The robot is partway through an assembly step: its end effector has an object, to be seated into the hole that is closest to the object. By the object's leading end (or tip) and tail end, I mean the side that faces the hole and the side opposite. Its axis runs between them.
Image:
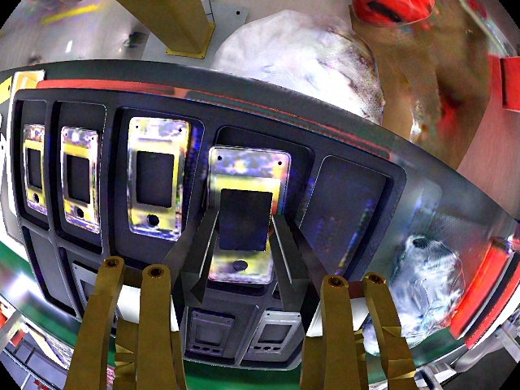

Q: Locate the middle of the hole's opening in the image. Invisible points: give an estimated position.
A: (244, 227)
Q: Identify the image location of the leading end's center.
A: (244, 221)
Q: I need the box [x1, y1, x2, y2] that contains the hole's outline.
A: [187, 121, 318, 298]
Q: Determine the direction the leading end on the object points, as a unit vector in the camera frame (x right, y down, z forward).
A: [-0.06, -0.30, 0.95]
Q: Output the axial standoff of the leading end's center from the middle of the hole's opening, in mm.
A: 18
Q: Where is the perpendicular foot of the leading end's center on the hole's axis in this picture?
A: (244, 238)
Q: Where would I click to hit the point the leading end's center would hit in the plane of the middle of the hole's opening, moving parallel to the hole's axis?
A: (244, 211)
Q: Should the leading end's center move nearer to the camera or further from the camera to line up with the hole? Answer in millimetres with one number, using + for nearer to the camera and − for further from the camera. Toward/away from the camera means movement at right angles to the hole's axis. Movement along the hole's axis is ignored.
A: -14
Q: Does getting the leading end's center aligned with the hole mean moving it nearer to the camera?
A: no
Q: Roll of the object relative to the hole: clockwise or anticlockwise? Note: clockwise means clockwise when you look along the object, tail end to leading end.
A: anticlockwise
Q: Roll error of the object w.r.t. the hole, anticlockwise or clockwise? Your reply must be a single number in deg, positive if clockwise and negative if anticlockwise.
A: -9
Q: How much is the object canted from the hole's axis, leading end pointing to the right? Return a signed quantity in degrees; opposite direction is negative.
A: 0
